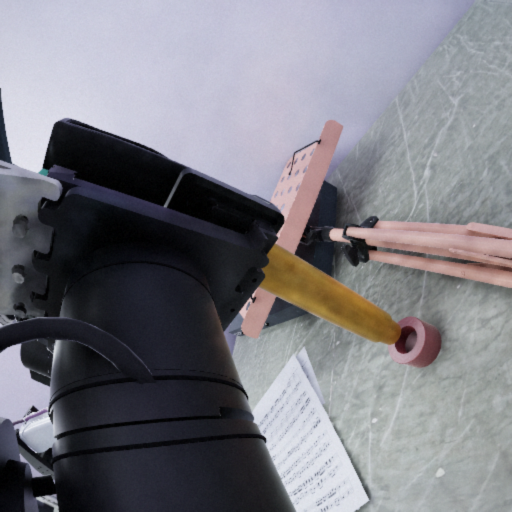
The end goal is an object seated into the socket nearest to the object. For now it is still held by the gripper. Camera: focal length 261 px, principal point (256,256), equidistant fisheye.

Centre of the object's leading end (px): (392,334)
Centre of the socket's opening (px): (405,339)
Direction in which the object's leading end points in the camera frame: [0.85, 0.47, 0.23]
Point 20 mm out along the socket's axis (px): (393,335)
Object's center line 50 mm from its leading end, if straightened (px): (357,321)
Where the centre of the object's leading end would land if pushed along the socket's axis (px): (398,336)
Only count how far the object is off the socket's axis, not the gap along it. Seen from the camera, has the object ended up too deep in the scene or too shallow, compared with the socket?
Too deep
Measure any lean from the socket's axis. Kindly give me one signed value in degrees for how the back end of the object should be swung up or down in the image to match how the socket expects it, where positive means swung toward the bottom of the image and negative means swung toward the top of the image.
+6°
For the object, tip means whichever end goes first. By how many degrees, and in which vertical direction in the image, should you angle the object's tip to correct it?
6° up
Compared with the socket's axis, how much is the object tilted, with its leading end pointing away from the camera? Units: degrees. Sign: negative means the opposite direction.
0
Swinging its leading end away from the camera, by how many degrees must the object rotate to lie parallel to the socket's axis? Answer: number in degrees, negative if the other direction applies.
0
